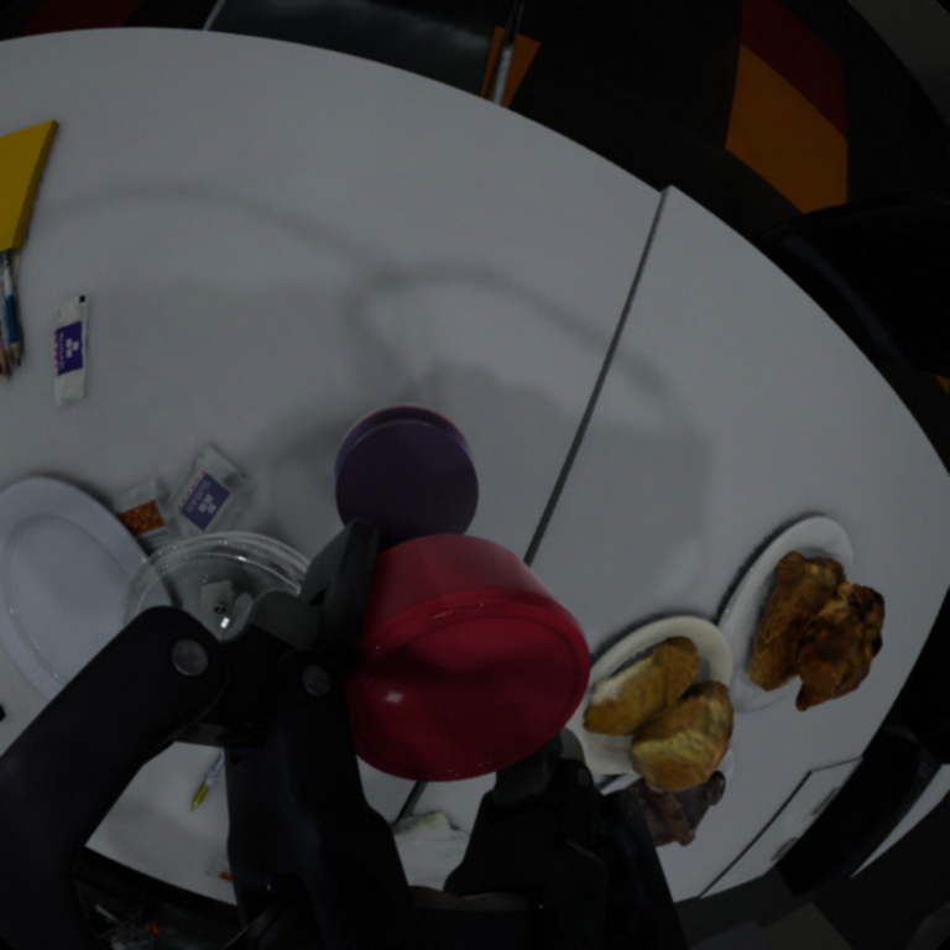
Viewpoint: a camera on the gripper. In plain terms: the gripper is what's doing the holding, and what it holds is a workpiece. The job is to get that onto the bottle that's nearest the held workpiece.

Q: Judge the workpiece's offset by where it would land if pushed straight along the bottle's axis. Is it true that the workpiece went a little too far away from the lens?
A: Yes

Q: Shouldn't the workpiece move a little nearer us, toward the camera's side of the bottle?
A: Yes

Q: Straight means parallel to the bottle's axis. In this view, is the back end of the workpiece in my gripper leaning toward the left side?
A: No

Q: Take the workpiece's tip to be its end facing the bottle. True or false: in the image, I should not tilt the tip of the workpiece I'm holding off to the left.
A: True

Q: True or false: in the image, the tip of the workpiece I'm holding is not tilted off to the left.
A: False

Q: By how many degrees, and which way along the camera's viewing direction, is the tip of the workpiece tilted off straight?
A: 6° toward the camera

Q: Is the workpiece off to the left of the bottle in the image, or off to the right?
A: It's off to the right.
